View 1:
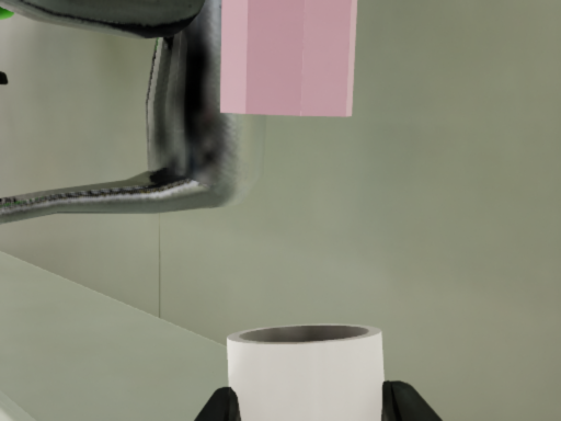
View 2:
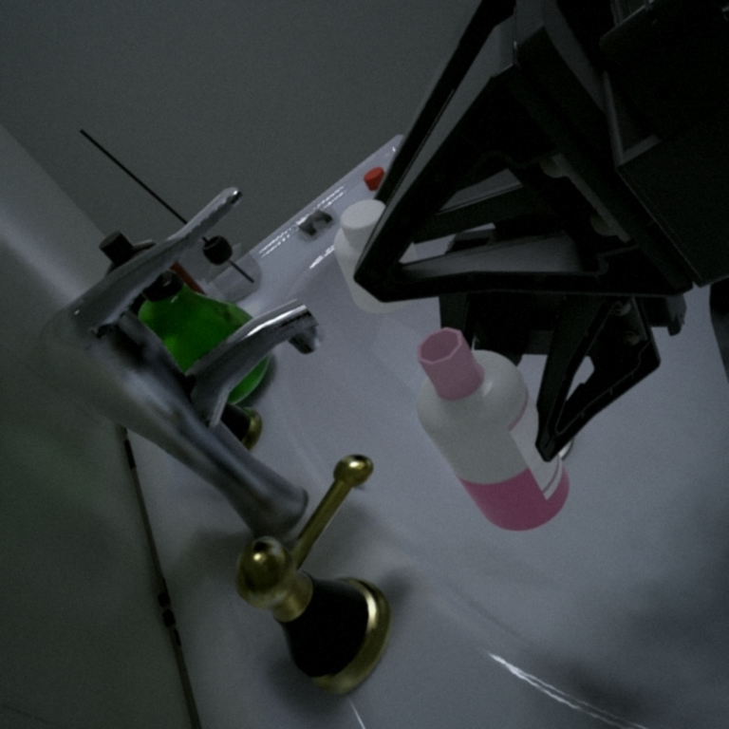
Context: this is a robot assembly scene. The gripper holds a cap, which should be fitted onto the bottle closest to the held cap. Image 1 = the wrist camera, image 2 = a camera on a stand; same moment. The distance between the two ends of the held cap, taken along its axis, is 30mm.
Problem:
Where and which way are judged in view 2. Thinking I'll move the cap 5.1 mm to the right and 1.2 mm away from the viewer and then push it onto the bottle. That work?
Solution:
No. Tilt the cap's rear end 9.4° to the left and 10.0° away from the viewer, pivoting on its leading end. Then make that move, and guide it straight on.
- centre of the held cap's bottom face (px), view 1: (303, 332)
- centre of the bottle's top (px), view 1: (287, 114)
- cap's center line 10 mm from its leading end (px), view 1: (307, 399)
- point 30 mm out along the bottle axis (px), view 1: (281, 321)
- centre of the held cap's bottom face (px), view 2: (387, 287)
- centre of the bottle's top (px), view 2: (439, 345)
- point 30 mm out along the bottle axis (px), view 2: (404, 284)
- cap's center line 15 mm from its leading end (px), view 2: (375, 251)
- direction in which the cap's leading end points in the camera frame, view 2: [0.27, 0.62, 0.73]
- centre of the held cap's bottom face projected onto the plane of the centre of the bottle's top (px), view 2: (428, 354)
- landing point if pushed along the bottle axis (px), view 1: (311, 114)
